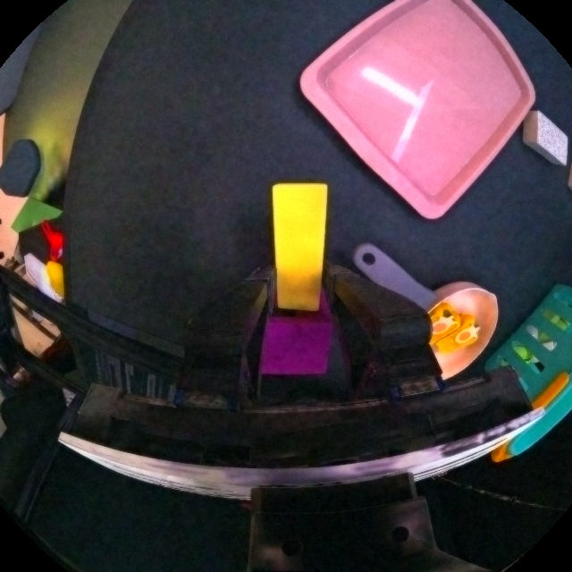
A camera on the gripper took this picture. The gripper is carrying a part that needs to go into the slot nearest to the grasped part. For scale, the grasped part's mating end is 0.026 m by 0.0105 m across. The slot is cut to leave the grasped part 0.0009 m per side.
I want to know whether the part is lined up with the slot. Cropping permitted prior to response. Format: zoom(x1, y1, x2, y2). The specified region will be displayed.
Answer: zoom(170, 140, 350, 320)
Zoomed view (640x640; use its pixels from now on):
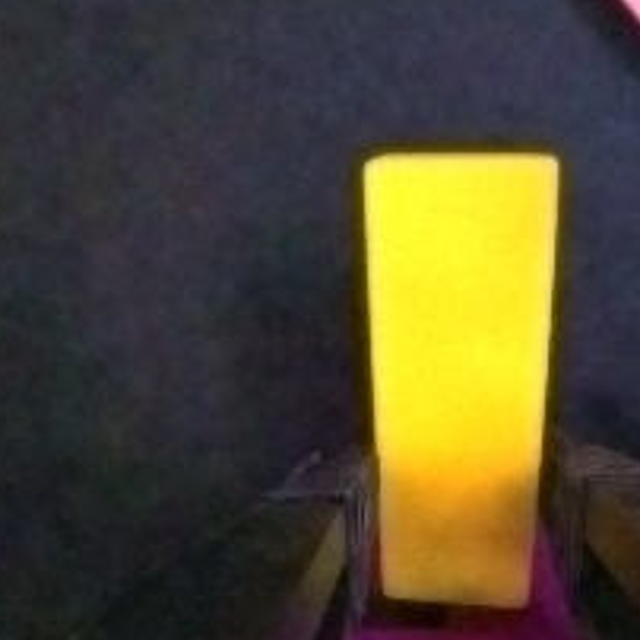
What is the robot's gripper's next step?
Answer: Tilt the part's rear end 8° away from the viewer, pivoting on its leading end. Turn it 9° anticlockwise, as seen from its rear end. Move the part 15.2 mm to the left and 4.5 mm toward the viewer. Then push it straight in.
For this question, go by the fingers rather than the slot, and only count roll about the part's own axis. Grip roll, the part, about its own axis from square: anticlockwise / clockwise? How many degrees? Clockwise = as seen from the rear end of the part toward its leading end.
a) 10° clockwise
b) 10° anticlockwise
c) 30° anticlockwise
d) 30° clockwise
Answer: a
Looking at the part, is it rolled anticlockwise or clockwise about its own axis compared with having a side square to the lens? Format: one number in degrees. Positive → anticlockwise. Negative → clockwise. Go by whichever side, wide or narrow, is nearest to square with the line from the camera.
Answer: -6
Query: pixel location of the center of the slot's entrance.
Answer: (372, 608)
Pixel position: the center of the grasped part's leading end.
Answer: (457, 588)
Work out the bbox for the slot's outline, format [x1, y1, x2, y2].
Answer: [290, 589, 452, 628]
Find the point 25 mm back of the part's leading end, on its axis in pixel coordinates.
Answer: (459, 468)
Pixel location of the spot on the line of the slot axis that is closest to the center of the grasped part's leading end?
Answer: (371, 600)
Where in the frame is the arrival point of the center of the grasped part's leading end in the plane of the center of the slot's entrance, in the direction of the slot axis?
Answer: (457, 596)
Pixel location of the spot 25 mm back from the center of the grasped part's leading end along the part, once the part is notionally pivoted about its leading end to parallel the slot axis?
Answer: (462, 459)
